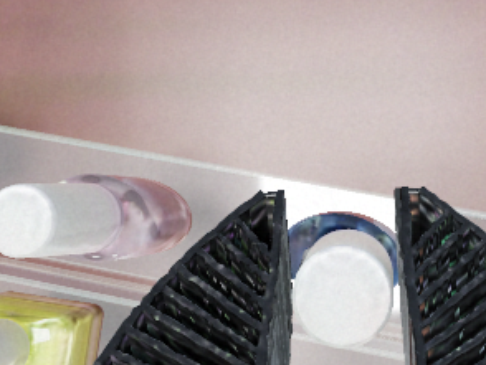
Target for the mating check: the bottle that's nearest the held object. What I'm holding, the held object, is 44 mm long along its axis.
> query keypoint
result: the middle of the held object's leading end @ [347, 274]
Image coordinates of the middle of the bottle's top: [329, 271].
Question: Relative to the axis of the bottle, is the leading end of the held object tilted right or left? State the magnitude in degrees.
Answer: 1.6° left
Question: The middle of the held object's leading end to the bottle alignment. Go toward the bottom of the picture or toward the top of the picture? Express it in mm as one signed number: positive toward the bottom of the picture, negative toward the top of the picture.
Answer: -0.1
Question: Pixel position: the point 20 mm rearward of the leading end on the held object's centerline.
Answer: [345, 283]
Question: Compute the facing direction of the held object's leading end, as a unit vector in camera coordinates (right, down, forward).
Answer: [0.04, 0.06, 1.00]
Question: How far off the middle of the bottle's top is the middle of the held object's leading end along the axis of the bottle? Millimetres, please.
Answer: Unclear from nearly end-on: about 0 to 9 mm. A side view would settle it.
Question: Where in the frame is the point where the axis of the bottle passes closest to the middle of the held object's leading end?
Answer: [327, 273]
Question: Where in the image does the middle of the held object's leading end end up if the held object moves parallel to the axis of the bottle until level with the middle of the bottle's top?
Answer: [349, 272]
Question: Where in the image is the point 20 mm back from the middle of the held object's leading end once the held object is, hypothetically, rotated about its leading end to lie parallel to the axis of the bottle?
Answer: [342, 283]
